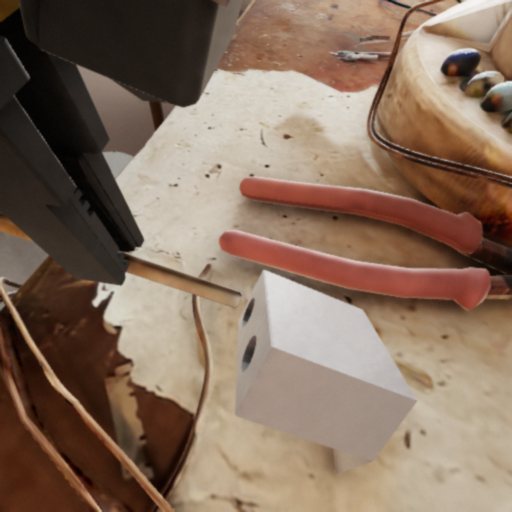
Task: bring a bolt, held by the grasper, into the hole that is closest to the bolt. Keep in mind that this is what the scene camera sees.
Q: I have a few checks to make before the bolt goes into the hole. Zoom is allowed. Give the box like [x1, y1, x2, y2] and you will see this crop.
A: [140, 210, 300, 370]
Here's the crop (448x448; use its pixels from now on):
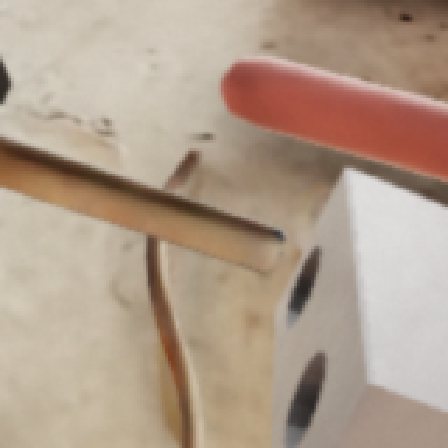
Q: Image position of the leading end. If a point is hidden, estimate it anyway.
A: (280, 253)
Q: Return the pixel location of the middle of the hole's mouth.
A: (303, 286)
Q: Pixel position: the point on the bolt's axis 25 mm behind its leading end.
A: (72, 184)
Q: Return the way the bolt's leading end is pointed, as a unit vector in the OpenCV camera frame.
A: [0.94, 0.33, 0.09]
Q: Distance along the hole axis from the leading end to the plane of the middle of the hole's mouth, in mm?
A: 5 mm
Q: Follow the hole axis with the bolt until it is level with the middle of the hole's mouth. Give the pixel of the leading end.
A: (322, 269)
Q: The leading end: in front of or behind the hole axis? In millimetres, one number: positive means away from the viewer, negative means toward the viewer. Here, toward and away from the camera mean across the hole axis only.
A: -7
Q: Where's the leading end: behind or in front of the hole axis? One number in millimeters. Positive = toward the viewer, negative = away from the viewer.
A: 7
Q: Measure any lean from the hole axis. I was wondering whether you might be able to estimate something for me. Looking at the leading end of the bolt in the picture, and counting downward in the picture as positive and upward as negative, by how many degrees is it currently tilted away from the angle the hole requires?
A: -3°
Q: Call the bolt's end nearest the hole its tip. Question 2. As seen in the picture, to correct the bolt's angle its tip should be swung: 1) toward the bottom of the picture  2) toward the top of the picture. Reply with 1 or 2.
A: 1
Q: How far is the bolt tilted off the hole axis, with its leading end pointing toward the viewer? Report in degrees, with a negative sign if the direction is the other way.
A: 5
